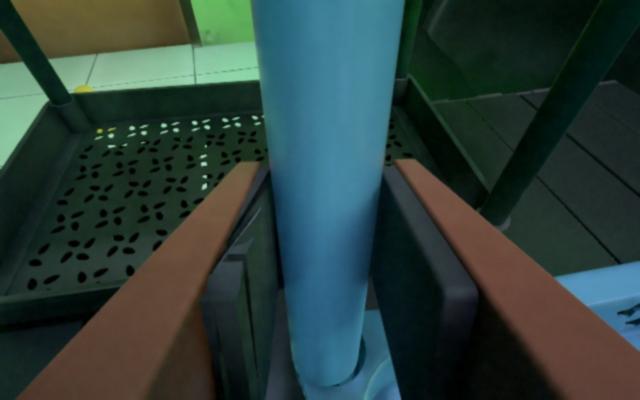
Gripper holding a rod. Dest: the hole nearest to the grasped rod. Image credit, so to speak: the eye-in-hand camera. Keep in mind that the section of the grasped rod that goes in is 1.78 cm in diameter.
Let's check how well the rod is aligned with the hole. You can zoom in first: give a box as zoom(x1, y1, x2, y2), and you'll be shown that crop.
zoom(170, 60, 510, 400)
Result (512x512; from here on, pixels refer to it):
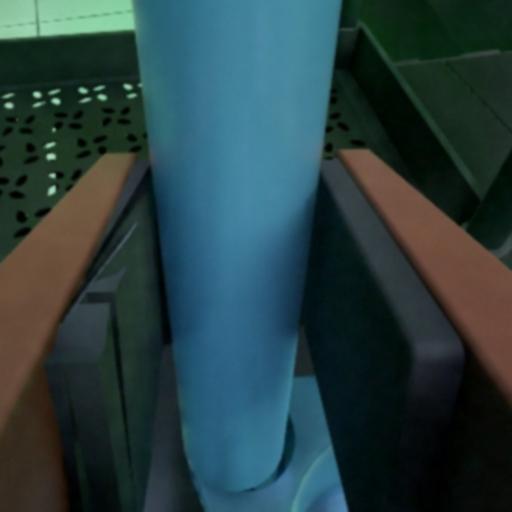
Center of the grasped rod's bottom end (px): [233, 444]
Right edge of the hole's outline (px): [294, 440]
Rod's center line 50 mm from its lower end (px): [235, 209]
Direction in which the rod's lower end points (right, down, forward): [0.00, 0.84, 0.55]

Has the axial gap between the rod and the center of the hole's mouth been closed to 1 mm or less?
No
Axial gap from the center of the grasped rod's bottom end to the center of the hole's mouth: 7 mm
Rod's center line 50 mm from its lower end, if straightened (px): [243, 298]
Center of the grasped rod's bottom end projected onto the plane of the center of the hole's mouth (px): [232, 455]

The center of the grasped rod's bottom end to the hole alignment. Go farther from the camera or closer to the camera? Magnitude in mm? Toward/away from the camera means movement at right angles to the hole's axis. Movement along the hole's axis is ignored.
Farther, 4 mm

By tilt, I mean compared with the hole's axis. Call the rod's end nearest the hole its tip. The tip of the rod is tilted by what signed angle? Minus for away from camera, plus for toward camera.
+16°

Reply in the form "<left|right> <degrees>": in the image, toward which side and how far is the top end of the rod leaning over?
left 3

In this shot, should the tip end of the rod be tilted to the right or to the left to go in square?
It should be tilted to the left.

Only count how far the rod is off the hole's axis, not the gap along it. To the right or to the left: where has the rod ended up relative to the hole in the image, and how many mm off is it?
To the left, 2 mm

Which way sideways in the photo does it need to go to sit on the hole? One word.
right
